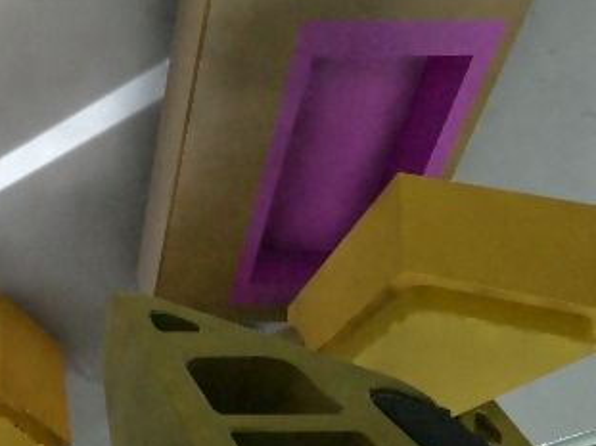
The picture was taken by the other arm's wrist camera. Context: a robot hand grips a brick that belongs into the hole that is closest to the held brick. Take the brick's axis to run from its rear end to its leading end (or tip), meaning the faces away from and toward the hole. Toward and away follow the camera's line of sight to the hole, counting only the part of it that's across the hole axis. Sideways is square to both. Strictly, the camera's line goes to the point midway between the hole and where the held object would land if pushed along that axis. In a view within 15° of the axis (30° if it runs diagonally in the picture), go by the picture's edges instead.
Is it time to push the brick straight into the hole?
Not yet. Swing the brick's rear end 28° right and 8° closer to the camera, pivoting on its leading end. Then guide it straight in.
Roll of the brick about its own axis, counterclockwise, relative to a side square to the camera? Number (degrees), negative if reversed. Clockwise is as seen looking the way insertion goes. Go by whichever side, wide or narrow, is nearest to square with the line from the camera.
-24
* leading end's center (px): (414, 268)
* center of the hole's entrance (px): (348, 182)
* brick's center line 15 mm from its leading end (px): (418, 336)
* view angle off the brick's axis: 63°
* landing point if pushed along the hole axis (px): (349, 183)
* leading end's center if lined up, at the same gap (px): (413, 267)
